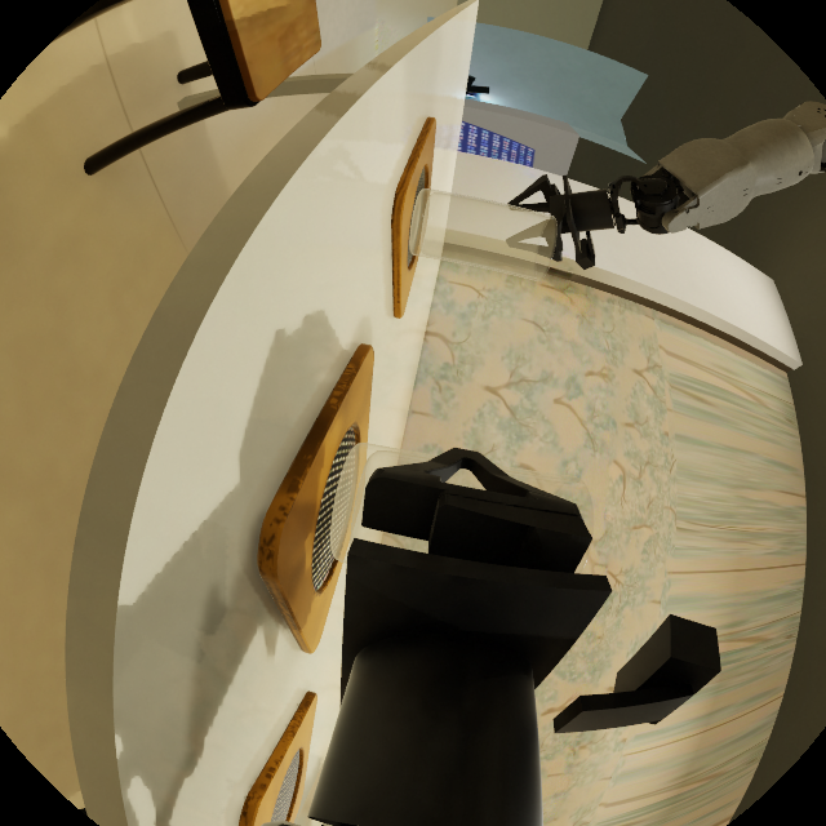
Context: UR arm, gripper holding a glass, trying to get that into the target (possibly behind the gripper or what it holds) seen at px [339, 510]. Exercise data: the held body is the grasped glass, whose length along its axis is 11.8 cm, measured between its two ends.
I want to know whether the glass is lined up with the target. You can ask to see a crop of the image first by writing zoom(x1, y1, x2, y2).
zoom(120, 300, 520, 700)
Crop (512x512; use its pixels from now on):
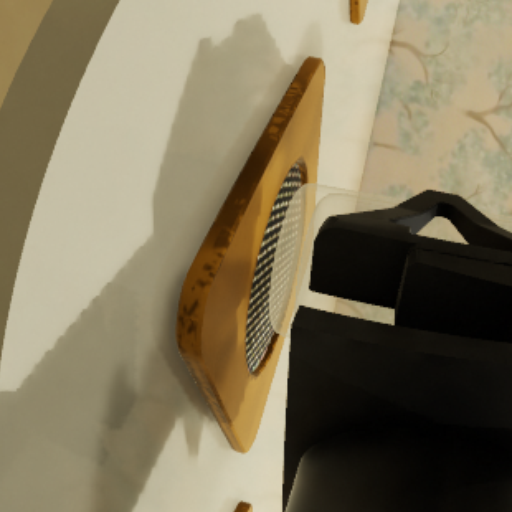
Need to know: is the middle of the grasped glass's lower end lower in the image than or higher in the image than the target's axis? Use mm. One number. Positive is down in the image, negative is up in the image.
-5.6
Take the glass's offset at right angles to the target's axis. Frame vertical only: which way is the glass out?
Toward the top
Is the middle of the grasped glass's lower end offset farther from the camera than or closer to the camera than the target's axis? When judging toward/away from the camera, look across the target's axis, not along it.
Closer
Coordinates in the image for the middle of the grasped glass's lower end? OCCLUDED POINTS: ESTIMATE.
(288, 257)
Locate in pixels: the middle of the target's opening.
(280, 269)
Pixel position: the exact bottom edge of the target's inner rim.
(259, 373)
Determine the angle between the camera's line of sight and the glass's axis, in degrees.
80
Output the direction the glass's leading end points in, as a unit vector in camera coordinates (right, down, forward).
[-0.98, -0.17, 0.04]
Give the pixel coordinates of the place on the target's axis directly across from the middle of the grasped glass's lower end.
(292, 272)
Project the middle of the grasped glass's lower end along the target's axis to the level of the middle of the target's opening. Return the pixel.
(275, 254)
